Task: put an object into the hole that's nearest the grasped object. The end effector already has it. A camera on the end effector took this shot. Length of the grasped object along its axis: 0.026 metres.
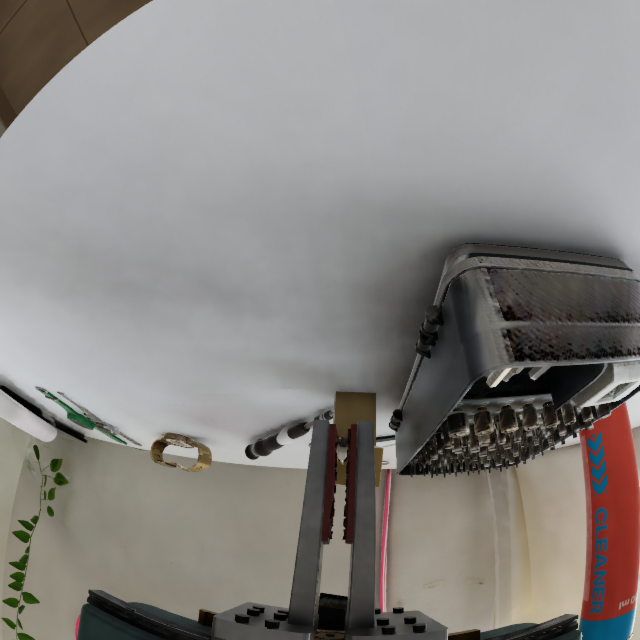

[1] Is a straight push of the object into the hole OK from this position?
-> Not yet. Tilt the object's back end 20.9° toward the bottom of the picture, pivoting on its leading end. Move the object 0.7 mm to the right. Then guide it straight in.

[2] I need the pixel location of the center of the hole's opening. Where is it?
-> (342, 459)

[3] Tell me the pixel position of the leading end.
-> (341, 461)

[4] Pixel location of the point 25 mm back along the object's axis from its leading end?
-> (343, 442)

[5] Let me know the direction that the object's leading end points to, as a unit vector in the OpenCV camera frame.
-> [0.03, 0.67, 0.74]

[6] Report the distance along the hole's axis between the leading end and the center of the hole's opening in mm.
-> Can't tell exactly from nearly end-on: roughly 12 to 29 mm. A look from the side would settle it.

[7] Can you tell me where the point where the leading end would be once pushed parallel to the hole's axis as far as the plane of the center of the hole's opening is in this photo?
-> (341, 458)
